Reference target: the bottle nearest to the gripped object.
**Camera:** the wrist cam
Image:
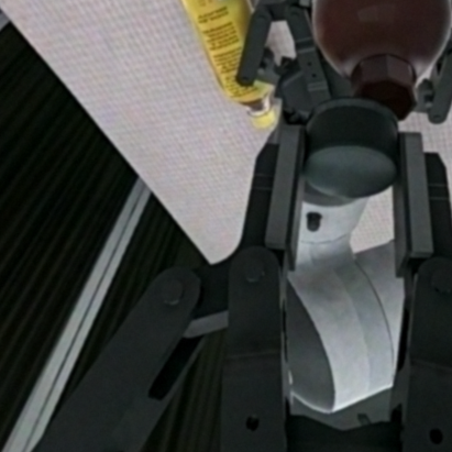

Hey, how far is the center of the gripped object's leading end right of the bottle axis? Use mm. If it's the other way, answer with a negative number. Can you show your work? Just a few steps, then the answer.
Leading end at [351, 127], bottle at [383, 101]
Gap along the axis ≈ 19.2 mm
Pushed straight on, it lands at [352, 88]
Its miss has a component of 31.1 px left
Scale that way ≈ 2.84 px/mm
Offset = 31.1 / 2.84 = 11.0 mm
Answer: -11.0
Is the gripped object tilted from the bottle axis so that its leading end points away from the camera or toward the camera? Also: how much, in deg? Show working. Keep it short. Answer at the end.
If it were straight, the gripped object would be seen about 46° from end-on
It's seen about 51° from end-on
Its rear end leans 51 - 46 = 5° away from the camera, so its leading end points toward the camera
Answer: toward, 5°
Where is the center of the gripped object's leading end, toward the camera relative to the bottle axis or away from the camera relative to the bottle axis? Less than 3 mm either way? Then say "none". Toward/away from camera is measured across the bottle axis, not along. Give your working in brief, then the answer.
Leading end at [351, 127], bottle at [383, 101]
Gap along the axis ≈ 19.2 mm
Pushed straight on, it lands at [352, 88]
Its miss has a component of 14.2 px toward the camera
Scale that way ≈ 2.1 px/mm
Offset = 14.2 / 2.1 = 6.8 mm
Answer: toward
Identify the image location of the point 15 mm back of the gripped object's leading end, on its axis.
[349, 167]
